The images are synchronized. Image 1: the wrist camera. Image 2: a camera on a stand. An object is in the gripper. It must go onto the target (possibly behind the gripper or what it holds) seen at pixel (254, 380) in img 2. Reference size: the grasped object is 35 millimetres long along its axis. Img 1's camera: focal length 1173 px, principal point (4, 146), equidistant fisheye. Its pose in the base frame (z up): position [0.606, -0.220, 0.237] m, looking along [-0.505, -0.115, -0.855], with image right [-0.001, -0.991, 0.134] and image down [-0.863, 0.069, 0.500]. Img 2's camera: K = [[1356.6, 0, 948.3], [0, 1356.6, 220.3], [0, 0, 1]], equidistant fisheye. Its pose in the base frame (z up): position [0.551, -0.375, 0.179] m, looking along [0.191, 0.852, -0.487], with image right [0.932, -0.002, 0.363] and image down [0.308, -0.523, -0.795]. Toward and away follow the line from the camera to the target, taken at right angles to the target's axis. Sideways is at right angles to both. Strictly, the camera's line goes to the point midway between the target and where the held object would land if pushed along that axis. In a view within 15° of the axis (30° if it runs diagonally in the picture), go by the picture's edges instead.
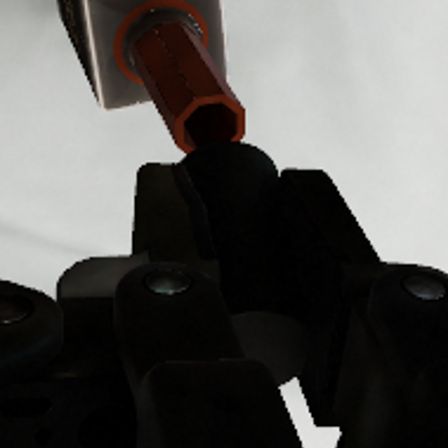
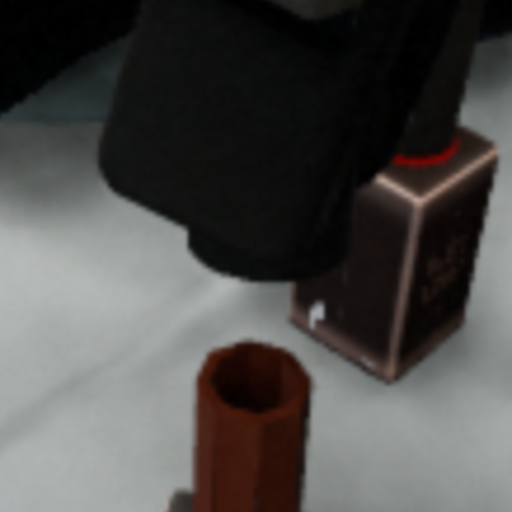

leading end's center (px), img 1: (224, 183)
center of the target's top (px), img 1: (210, 128)
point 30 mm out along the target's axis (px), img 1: (269, 231)
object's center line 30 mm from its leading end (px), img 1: (246, 328)
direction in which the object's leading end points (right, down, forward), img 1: [0.04, -0.62, 0.78]
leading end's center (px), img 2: (270, 245)
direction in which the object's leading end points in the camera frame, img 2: [-0.22, 0.91, 0.35]
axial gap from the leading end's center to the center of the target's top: 16.1 mm
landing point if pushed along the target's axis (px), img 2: (260, 364)
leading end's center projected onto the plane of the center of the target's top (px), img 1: (195, 131)

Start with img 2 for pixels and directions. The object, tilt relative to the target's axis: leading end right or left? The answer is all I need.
right

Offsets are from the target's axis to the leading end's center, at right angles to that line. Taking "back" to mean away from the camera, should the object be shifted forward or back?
forward

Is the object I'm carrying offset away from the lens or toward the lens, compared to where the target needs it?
It's offset away from the lens.

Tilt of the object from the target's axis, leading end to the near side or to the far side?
near side

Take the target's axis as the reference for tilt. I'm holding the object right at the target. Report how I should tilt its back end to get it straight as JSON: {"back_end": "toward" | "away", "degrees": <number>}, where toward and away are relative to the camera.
{"back_end": "toward", "degrees": 12.2}
